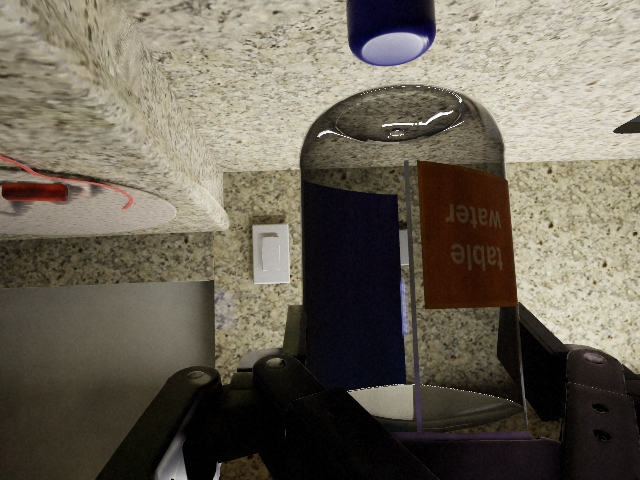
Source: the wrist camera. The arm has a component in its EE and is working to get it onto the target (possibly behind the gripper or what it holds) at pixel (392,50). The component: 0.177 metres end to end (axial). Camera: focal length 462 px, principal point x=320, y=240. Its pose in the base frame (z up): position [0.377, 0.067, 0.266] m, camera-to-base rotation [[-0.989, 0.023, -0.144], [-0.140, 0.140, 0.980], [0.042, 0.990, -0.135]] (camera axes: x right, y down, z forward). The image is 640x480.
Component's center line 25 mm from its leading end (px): x=399, y=185
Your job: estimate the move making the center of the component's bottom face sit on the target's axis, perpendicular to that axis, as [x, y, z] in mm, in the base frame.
[1.2, -3.9, 0.0]
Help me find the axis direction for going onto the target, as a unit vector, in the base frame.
[0.00, 0.00, -1.00]
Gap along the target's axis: 22.8 mm
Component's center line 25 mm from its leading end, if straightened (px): x=401, y=185
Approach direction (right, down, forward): [-0.04, -0.99, 0.14]
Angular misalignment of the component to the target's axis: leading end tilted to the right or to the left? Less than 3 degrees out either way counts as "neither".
neither
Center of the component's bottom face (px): x=396, y=116
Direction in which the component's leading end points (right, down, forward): [-0.02, -0.99, 0.14]
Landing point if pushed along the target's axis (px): x=392, y=56
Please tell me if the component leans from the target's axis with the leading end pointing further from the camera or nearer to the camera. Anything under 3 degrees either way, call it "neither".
neither
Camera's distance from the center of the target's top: 17.8 cm
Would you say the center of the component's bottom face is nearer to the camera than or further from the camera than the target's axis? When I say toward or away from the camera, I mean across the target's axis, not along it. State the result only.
Further
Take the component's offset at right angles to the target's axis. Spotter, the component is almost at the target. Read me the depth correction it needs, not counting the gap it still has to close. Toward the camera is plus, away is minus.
+4.1 mm
